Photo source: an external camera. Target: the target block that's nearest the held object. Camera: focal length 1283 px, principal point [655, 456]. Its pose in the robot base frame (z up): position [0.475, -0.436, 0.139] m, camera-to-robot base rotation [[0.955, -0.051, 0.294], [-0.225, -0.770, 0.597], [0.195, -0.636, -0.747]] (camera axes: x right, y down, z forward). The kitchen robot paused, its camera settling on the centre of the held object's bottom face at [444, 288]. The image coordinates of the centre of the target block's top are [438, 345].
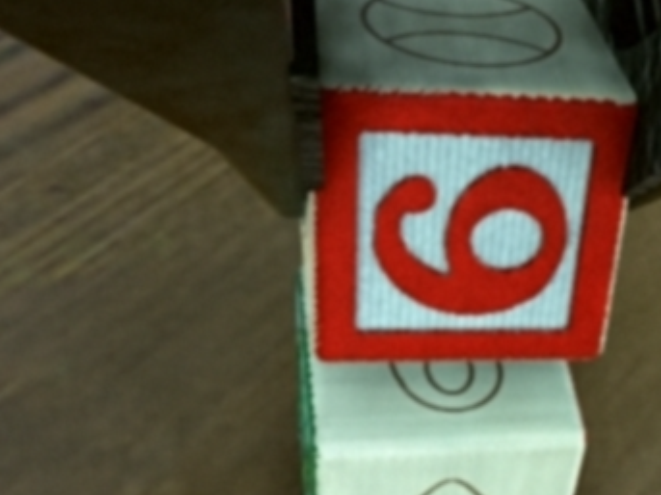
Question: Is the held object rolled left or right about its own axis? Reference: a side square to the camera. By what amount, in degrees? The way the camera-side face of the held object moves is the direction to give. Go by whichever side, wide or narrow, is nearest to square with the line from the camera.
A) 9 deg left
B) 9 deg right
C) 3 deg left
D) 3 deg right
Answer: B

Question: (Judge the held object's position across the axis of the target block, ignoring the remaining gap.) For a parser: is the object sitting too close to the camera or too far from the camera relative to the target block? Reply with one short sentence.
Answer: It is too far from the camera.

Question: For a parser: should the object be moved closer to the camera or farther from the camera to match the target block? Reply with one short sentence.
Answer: It should be moved closer to the camera.

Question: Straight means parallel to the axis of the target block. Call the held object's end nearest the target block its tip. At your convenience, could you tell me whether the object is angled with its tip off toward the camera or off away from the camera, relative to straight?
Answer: Toward

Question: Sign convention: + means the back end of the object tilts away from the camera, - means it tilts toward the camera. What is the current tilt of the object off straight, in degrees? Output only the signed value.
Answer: +10

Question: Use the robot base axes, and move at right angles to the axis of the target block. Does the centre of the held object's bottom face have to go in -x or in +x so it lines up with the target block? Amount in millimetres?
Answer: 0 mm

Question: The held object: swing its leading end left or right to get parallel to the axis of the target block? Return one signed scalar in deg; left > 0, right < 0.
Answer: +1

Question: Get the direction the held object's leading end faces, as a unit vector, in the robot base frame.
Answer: [-0.01, -0.18, -0.98]

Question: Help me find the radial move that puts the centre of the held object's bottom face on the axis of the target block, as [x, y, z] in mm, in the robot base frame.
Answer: [-0.3, -1.7, 0.0]

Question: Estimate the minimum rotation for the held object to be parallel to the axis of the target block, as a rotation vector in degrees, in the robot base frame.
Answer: [10, -1, 0]
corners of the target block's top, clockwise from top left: [295, 257], [544, 256], [590, 438], [312, 452]
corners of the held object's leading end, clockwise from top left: [299, 216], [552, 221], [603, 366], [310, 369]
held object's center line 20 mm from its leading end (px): [456, 122]
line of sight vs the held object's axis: 57 deg
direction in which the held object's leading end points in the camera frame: [-0.16, 0.77, 0.62]
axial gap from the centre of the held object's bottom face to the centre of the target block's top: 7 mm
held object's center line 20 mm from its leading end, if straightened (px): [459, 141]
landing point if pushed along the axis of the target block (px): [440, 334]
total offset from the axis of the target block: 2 mm
